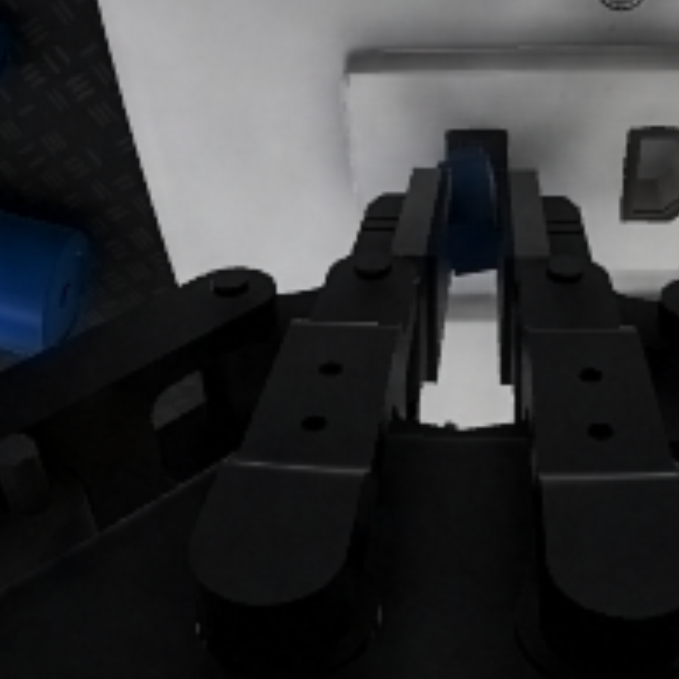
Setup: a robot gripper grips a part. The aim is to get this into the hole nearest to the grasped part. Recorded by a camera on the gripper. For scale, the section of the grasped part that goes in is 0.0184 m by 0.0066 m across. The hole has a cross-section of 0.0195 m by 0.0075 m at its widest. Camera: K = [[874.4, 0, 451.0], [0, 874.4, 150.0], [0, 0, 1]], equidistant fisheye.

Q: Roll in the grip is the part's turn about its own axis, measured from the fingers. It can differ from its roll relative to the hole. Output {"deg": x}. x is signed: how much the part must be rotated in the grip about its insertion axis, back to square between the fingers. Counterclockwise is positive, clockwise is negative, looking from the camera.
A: {"deg": -13}

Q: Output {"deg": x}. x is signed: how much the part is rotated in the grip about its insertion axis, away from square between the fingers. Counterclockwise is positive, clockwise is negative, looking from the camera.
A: {"deg": 13}

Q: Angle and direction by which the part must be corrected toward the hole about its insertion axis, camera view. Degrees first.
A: 11° clockwise

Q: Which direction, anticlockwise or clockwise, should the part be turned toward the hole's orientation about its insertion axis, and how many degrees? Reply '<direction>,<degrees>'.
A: clockwise,11

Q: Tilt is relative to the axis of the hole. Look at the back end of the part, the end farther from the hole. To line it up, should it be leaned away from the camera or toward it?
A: Away

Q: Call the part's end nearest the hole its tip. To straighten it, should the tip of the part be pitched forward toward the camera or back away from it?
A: The tip should be pitched forward toward the camera.
